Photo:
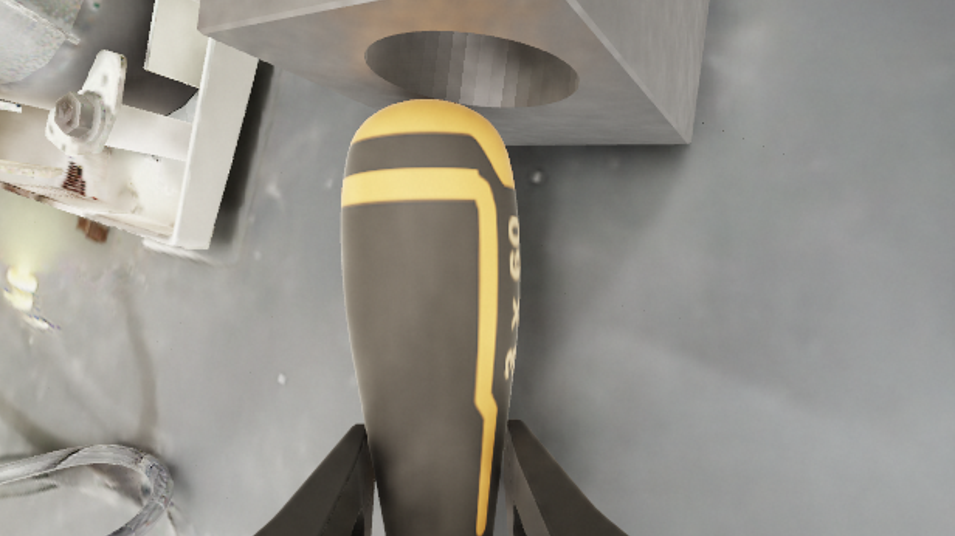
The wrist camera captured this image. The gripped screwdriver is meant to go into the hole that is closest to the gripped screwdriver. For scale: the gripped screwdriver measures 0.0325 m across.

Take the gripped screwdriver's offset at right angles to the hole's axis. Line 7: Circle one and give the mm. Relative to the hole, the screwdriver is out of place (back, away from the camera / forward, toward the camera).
Back, away from the camera, 13.7 mm

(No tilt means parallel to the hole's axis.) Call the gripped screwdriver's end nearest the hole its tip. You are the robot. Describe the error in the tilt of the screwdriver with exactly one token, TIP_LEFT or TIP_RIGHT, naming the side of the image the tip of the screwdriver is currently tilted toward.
TIP_LEFT

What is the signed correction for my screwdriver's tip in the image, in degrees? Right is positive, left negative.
8°

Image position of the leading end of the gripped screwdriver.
[426, 104]

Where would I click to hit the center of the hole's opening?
[472, 76]

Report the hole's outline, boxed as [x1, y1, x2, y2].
[364, 31, 579, 107]

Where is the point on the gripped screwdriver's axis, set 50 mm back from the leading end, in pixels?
[431, 376]

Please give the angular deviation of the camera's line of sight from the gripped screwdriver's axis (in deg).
75 degrees

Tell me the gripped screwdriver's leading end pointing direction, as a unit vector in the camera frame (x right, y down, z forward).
[-0.02, -1.00, -0.01]

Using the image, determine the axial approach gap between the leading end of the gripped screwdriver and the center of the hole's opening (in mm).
1.8 mm

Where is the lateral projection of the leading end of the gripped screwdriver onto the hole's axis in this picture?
[470, 87]

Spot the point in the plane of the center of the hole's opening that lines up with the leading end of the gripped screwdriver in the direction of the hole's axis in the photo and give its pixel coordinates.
[428, 94]

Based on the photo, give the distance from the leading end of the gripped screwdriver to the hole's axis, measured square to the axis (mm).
15.4 mm
